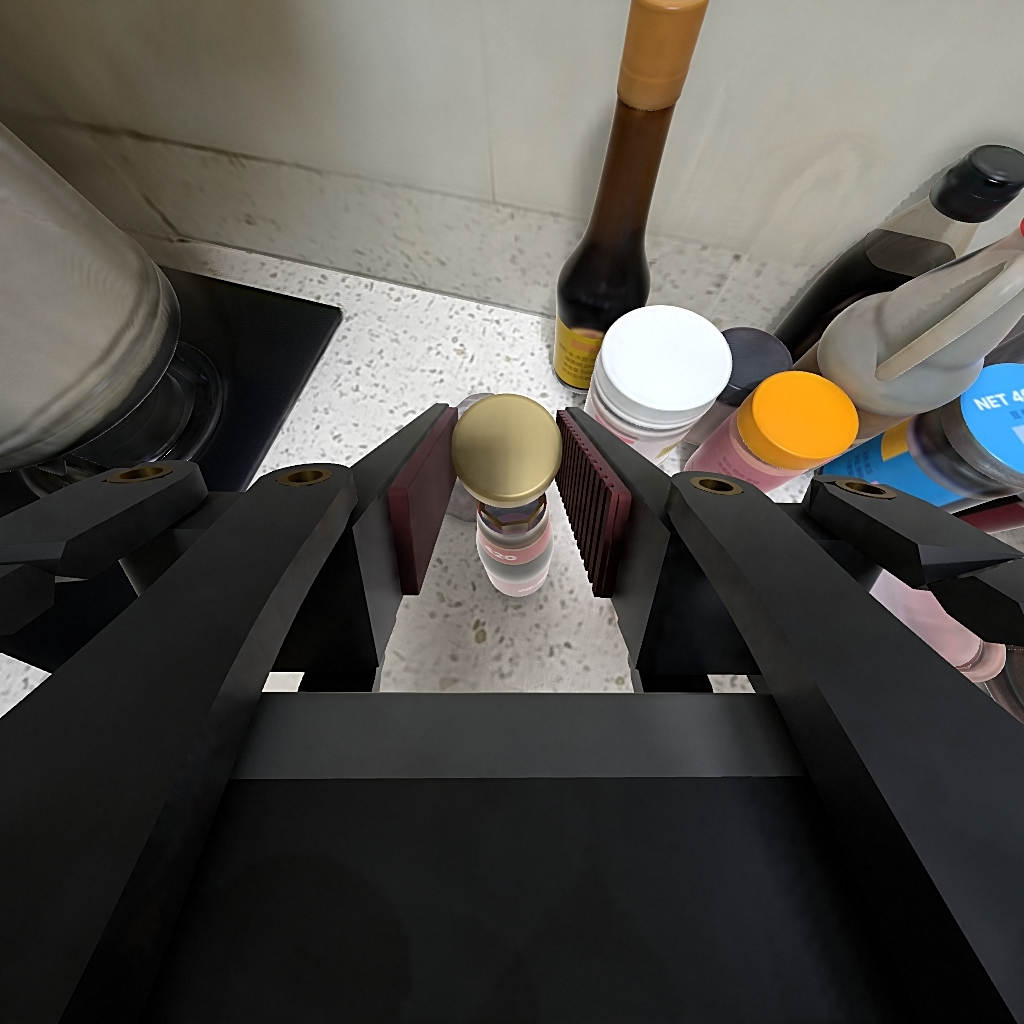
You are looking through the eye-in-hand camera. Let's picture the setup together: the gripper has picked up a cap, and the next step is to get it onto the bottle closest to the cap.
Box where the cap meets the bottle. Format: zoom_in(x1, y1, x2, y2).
zoom_in(430, 350, 640, 560)
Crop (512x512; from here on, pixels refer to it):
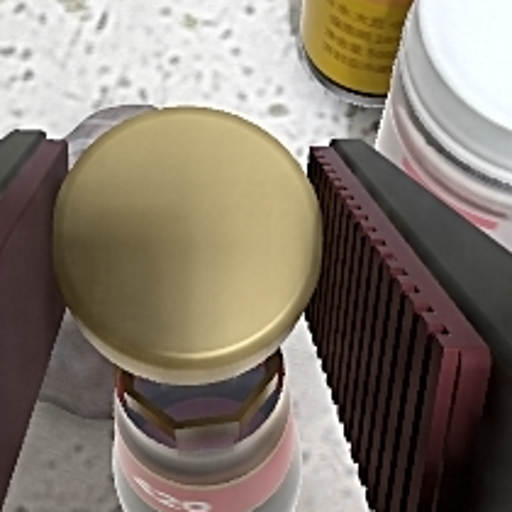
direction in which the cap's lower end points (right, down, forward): [-0.03, 0.15, 0.99]
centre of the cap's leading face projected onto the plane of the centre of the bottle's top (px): (195, 351)
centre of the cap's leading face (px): (186, 261)
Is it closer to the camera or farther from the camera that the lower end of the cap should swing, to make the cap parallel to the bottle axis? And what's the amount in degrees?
closer, 10°
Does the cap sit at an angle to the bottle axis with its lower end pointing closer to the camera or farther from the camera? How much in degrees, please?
farther, 10°
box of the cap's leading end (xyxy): [59, 142, 312, 386]
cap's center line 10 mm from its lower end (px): (187, 236)
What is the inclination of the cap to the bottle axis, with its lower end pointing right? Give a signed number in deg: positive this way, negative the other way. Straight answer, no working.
-3
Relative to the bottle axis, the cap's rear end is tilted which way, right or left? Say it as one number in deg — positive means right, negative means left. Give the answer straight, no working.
3
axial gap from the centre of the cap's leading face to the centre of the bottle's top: 33.7 mm
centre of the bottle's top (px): (197, 351)
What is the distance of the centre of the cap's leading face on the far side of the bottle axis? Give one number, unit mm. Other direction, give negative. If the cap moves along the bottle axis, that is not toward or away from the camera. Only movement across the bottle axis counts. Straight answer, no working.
0.1
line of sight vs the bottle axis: 21°
